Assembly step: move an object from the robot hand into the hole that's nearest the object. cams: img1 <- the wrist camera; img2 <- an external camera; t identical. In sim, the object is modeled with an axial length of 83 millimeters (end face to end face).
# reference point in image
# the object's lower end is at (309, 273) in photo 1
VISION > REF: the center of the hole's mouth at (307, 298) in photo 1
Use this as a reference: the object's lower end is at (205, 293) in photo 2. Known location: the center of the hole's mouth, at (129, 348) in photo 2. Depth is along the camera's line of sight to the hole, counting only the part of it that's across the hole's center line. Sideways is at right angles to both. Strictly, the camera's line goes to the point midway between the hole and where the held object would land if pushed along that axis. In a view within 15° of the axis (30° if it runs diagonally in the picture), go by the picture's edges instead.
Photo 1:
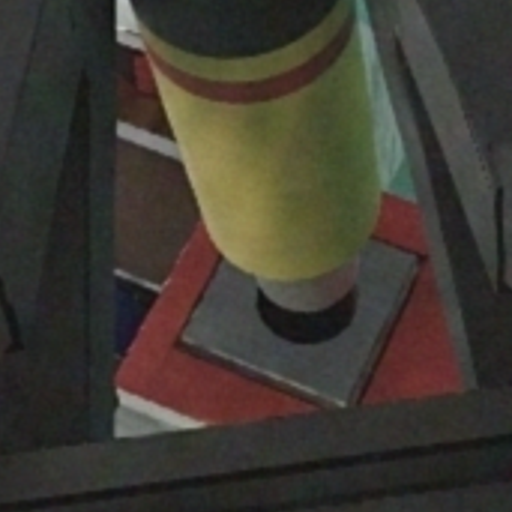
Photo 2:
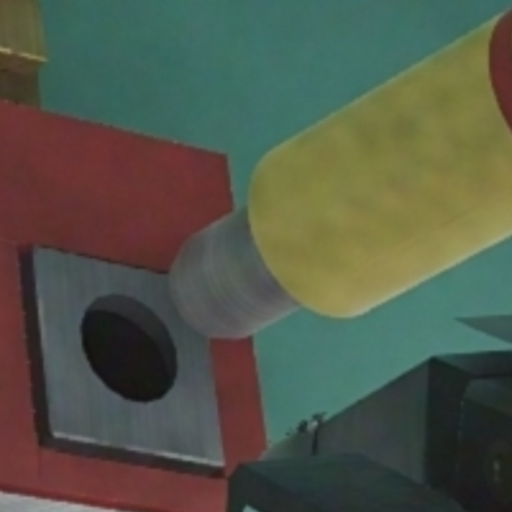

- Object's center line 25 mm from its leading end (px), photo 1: (288, 185)
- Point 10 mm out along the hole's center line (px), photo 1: (305, 267)
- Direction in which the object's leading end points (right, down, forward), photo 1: [0.05, 0.44, 0.90]
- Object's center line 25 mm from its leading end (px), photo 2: (340, 218)
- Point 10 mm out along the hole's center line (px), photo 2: (175, 314)
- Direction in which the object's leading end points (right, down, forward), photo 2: [-0.65, 0.37, 0.66]
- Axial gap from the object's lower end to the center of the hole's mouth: 14 mm
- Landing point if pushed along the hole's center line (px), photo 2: (142, 339)
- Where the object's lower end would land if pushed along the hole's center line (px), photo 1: (311, 315)

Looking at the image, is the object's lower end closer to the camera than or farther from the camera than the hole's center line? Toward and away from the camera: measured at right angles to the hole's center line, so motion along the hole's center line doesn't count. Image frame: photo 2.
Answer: Farther

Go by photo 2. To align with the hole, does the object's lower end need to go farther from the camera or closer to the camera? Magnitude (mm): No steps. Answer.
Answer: 3 mm closer

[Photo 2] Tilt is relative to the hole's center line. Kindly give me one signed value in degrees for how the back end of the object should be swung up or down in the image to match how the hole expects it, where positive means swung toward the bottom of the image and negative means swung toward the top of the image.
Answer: -5°

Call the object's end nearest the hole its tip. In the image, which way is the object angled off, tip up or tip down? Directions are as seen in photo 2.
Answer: Tip up
